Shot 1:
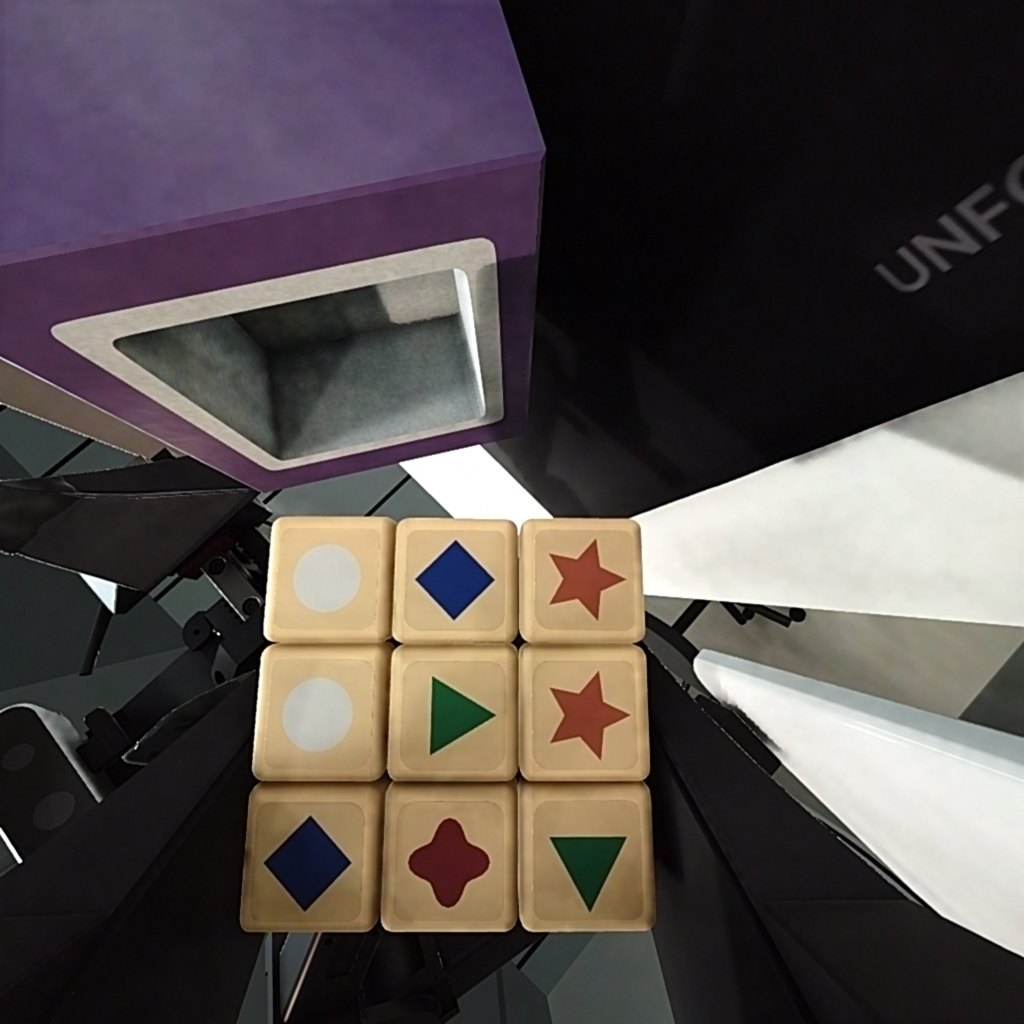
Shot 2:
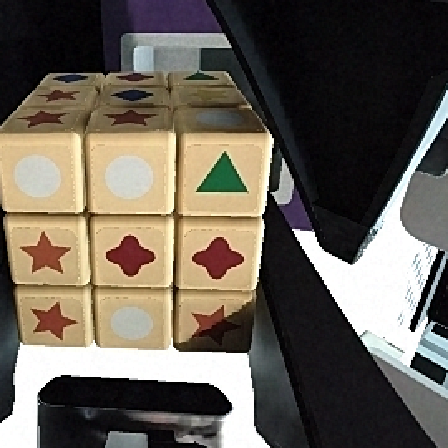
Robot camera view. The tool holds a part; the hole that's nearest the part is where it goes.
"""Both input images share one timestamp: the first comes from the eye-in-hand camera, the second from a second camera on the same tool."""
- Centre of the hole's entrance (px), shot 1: x=348, y=389
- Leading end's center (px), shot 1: x=470, y=534
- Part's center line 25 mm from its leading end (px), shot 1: x=468, y=656
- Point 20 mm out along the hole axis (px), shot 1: x=363, y=472
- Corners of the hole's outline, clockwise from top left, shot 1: x=100, y=339, x=466, y=265, x=486, y=416, x=280, y=462
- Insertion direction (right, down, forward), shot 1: [-0.23, -0.95, 0.22]
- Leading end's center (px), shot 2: x=136, y=154
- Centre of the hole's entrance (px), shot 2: x=207, y=121
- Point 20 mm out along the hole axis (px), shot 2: x=200, y=143
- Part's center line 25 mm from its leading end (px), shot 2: x=134, y=188
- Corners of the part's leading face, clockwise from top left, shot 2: x=47, y=71, x=227, y=70, x=216, y=228, x=59, y=224
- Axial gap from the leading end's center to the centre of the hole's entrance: 38 mm
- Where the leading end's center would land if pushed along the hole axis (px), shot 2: x=159, y=113
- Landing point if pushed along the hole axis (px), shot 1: x=435, y=376
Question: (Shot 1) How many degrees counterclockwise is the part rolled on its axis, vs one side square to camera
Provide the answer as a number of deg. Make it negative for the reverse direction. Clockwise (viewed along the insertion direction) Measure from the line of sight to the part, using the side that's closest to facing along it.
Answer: 4.0
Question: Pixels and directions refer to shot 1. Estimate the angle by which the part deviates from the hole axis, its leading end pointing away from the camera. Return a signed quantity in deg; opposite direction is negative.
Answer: -5.9
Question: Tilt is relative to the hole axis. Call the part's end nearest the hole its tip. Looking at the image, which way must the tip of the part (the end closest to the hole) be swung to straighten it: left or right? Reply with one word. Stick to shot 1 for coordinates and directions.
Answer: left
